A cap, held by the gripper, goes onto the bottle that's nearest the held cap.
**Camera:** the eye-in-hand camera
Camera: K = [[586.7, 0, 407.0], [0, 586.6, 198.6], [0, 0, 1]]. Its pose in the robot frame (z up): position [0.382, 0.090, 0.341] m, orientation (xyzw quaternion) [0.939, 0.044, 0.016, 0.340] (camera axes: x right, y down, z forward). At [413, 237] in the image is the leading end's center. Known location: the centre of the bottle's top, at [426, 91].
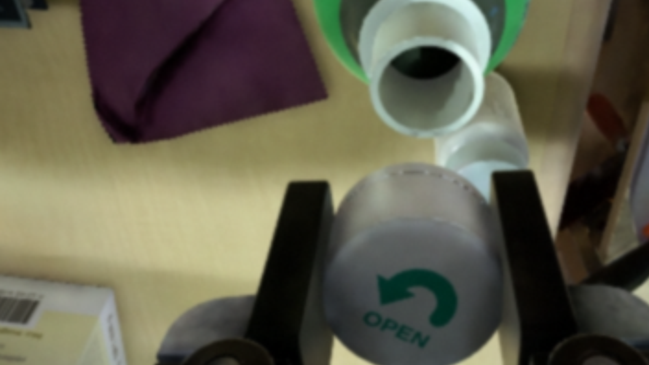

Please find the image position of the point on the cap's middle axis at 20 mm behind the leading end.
[413, 299]
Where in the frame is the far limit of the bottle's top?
[427, 139]
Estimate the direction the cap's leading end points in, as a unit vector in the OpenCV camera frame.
[0.01, -0.42, 0.91]
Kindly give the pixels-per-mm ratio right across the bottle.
4.5
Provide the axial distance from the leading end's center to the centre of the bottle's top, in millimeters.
34.3 mm
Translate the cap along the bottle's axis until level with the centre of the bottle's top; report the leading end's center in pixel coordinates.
[412, 136]
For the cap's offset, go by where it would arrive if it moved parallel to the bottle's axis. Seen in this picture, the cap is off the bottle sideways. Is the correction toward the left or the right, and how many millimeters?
Toward the right, 3.5 mm
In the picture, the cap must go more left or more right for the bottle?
More right
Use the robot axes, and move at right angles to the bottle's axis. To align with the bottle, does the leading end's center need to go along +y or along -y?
+y
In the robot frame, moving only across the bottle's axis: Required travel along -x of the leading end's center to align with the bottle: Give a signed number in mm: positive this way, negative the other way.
-1.9
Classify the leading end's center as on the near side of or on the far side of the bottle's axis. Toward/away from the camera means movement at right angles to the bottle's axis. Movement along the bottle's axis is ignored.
far side
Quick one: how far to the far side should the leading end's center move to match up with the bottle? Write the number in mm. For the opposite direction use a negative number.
-11.7
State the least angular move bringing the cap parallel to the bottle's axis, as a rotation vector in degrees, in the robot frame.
[15, 2, 0]
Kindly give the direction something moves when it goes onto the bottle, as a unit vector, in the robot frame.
[0.00, 0.00, -1.00]
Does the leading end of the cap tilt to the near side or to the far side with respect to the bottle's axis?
far side
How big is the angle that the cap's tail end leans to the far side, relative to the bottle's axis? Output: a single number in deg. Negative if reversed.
-15
